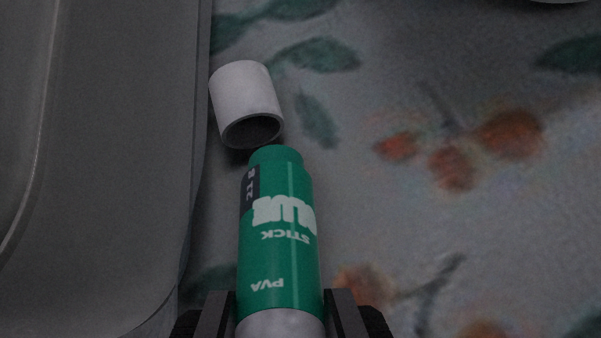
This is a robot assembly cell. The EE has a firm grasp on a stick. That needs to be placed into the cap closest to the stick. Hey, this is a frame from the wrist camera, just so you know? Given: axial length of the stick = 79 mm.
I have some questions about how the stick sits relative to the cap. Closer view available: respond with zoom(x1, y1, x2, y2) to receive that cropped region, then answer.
zoom(130, 28, 440, 338)
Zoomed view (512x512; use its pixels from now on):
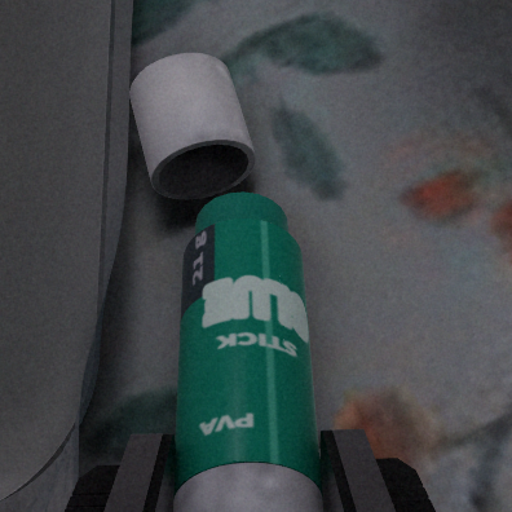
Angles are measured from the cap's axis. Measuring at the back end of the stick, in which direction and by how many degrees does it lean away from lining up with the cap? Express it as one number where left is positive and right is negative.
+11°
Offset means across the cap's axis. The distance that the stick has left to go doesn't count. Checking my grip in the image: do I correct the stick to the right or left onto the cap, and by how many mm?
Left, 4.6 mm
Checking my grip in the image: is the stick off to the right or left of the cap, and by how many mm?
Right, 4.6 mm
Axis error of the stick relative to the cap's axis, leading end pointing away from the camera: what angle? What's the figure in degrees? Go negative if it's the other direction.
+21
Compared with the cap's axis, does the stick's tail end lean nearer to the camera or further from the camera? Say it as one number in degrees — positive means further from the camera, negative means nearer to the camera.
-21
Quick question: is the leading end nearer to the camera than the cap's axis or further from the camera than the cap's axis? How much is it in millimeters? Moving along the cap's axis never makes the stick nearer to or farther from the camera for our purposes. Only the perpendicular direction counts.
Nearer, 8.0 mm
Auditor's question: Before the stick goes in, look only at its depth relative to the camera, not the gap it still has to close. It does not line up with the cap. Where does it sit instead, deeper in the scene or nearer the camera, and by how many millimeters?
Nearer the camera, 8.0 mm
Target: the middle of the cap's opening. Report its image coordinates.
x=204, y=171
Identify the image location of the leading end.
x=241, y=226
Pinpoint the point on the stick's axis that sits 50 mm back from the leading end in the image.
x=246, y=426
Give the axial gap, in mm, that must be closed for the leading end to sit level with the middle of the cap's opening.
20.0 mm
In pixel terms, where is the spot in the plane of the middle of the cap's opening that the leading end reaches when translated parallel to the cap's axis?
x=218, y=147
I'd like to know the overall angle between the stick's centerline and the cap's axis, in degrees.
23 deg
